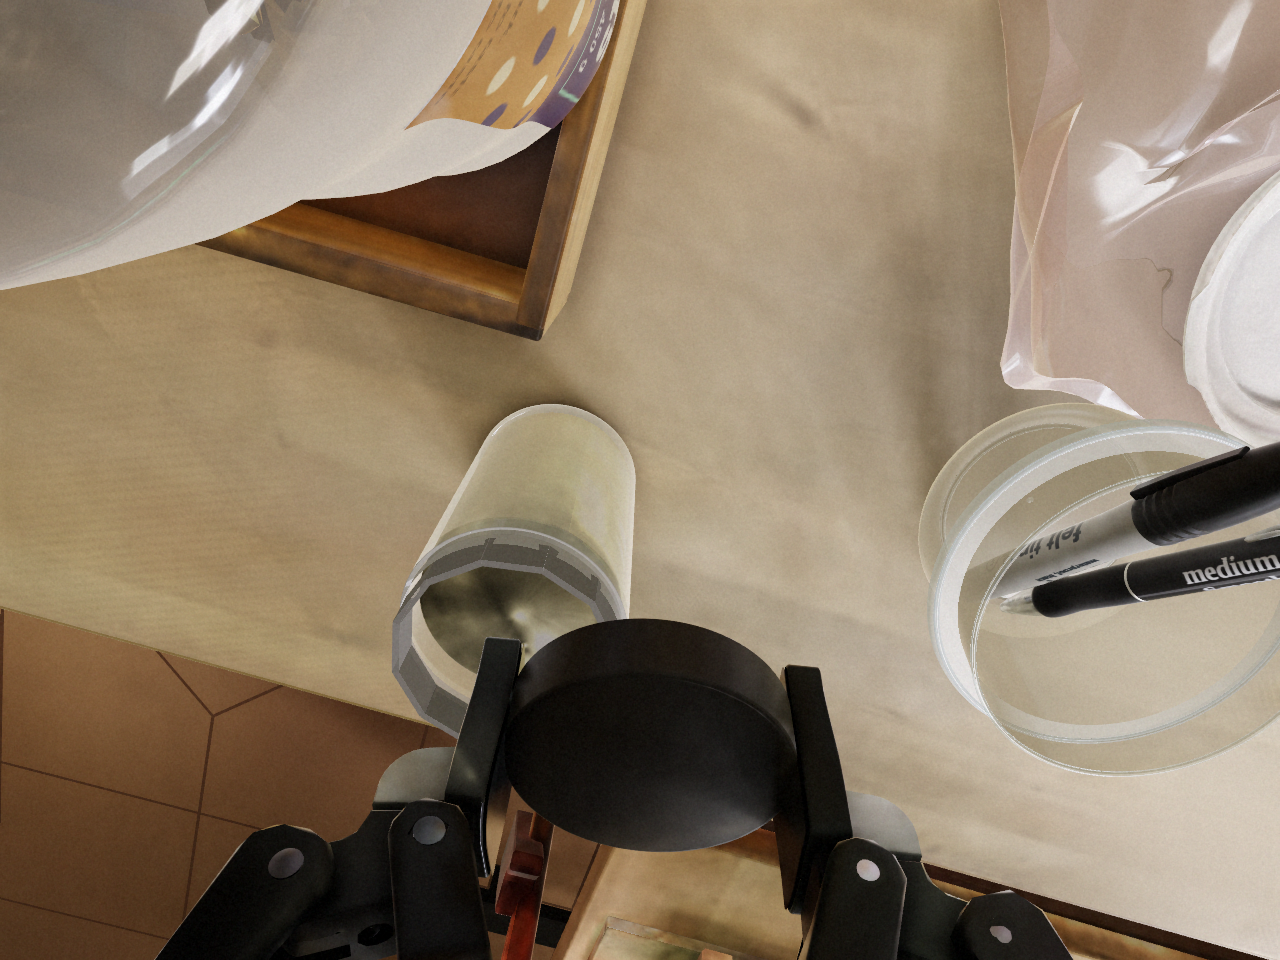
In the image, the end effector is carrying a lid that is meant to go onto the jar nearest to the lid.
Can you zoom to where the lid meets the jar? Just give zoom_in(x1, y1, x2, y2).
zoom_in(370, 190, 1140, 960)
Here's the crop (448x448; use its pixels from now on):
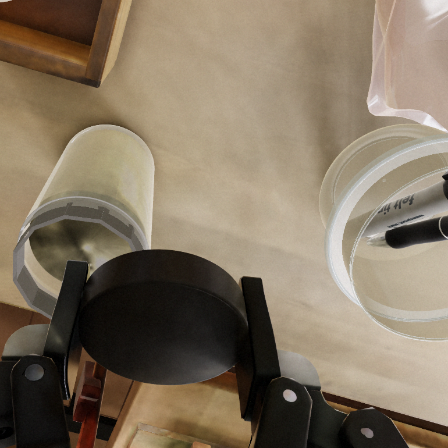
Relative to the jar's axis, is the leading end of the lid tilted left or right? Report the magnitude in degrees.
1° left
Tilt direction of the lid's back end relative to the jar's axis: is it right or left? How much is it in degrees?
1° right
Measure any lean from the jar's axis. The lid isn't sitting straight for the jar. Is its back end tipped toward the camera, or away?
Away
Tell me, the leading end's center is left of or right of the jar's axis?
Right
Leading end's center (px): [163, 304]
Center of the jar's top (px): [77, 274]
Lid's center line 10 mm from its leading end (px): [162, 331]
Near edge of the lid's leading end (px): [178, 247]
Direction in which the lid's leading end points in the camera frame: [0.04, -0.57, 0.82]
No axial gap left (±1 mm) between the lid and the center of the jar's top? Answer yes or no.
No
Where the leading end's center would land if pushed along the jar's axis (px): [164, 284]
